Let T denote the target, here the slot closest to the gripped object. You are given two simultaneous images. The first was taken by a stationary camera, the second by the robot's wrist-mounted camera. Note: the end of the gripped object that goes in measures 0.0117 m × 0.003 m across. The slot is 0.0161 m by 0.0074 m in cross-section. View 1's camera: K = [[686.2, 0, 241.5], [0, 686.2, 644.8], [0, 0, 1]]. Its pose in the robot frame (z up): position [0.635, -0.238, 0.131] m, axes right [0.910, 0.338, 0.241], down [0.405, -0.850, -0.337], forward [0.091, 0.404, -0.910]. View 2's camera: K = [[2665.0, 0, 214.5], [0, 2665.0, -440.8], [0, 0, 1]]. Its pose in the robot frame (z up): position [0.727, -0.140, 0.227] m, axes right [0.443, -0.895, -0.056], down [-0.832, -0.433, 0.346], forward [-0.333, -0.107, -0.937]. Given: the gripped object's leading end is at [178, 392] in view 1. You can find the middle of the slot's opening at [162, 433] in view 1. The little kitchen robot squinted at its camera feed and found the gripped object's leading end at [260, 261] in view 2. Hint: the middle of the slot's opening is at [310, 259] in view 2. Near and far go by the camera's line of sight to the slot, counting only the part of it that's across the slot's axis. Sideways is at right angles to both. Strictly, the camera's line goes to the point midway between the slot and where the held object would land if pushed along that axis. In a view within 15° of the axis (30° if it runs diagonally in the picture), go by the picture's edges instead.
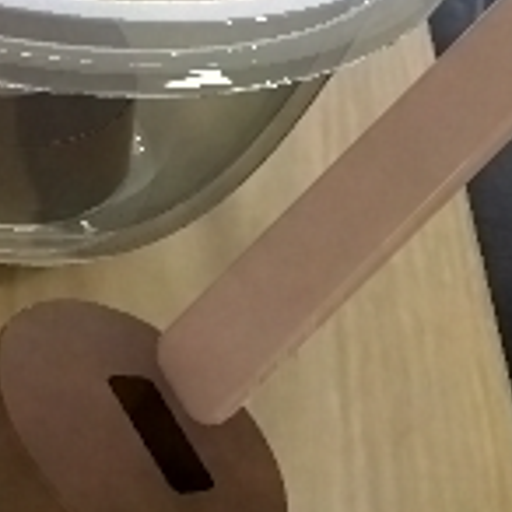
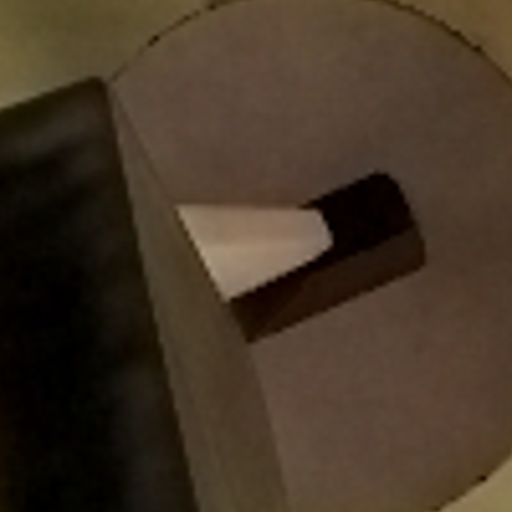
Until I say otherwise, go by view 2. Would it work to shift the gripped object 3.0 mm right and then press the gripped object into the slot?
No. Tilt the gripped object's tail end 3° right and 9° down in the image, pivoting on its leading end. Then make that move, and push it straight in.
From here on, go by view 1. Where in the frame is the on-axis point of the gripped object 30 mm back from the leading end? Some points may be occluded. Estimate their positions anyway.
[400, 173]
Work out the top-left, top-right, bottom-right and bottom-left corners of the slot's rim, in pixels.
[102, 374], [149, 376], [218, 488], [175, 495]
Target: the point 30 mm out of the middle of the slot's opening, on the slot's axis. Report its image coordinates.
[349, 207]
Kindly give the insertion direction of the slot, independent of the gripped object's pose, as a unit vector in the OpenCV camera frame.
[-0.61, 0.44, 0.65]
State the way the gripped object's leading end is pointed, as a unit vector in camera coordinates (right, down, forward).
[-0.71, 0.47, 0.52]
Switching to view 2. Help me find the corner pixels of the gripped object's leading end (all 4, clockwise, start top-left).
[184, 274], [319, 208], [337, 248], [201, 314]
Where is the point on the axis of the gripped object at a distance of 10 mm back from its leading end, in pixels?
[226, 260]
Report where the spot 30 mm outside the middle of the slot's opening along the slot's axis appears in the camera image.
[231, 339]
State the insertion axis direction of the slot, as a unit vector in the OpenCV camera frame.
[0.20, 0.09, 0.98]
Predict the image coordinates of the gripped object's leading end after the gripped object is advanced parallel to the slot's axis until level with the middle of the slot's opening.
[269, 252]
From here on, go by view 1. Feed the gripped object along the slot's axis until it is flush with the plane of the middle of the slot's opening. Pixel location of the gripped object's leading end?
[160, 414]
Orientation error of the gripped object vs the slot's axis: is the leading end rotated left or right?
Left
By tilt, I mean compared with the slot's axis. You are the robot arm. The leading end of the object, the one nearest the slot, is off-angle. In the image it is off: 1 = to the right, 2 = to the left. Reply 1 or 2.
2
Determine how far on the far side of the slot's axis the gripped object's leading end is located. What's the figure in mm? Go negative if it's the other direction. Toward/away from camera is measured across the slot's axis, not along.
+2.6
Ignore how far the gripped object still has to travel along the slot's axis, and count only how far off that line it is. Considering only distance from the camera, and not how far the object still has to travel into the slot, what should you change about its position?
Move it closer to the camera
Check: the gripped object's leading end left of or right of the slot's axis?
Left
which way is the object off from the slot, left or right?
left
